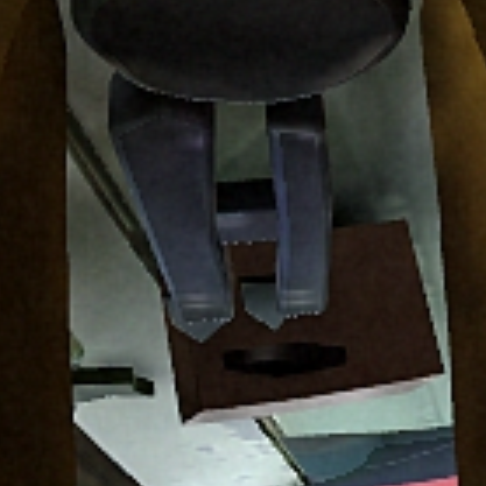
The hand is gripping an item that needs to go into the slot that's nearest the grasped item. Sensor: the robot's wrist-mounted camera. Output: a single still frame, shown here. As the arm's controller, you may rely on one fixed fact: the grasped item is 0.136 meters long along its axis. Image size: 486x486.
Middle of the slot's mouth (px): (285, 359)

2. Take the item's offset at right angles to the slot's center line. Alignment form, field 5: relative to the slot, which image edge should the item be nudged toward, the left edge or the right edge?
Right edge

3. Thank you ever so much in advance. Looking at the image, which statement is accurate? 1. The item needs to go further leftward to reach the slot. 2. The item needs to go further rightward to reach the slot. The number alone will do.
2
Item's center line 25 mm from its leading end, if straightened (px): (271, 302)
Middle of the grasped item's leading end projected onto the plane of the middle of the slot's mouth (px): (212, 357)
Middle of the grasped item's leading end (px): (238, 334)

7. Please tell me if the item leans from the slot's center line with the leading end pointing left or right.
Right

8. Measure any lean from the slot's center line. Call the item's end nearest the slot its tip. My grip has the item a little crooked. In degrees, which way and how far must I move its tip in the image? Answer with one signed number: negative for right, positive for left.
15°
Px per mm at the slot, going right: 4.5
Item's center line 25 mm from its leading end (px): (231, 299)
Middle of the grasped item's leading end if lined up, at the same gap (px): (318, 335)
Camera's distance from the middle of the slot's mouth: 24.0 cm
